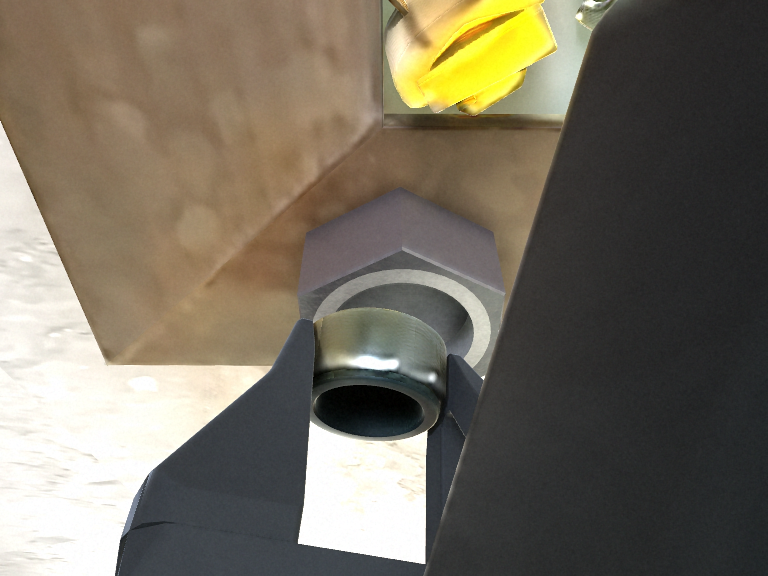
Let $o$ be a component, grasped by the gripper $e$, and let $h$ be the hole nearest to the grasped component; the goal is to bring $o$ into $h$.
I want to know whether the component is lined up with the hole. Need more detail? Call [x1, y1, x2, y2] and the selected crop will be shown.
[270, 140, 640, 510]
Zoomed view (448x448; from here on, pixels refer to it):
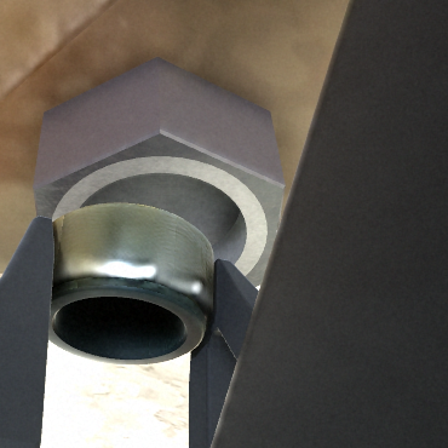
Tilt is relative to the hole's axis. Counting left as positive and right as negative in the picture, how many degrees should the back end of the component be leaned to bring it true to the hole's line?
-4°
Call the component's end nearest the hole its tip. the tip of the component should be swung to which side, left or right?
left
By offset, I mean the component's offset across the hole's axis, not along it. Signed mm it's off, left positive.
6.6 mm
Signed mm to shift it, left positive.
-6.6 mm
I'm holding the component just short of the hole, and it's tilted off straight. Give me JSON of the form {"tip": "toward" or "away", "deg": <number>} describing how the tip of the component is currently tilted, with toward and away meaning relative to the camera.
{"tip": "toward", "deg": 10}
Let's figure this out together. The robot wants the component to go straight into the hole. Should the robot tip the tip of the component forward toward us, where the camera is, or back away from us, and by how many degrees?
Back away from us, 10 degrees.
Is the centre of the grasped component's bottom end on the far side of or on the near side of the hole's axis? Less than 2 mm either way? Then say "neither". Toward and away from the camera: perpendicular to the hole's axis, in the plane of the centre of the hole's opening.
Near side
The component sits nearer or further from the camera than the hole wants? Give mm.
Nearer, 4.1 mm.
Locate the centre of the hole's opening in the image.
(158, 238)
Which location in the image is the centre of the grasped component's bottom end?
(127, 250)
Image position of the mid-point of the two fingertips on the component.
(126, 260)
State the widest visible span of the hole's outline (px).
177 px
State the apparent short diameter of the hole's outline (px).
122 px
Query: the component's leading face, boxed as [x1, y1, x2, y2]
[41, 199, 213, 293]
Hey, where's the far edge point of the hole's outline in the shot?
(157, 295)
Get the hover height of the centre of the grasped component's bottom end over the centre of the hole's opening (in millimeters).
7.2 mm
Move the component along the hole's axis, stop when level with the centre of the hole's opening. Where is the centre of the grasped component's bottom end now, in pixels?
(127, 225)
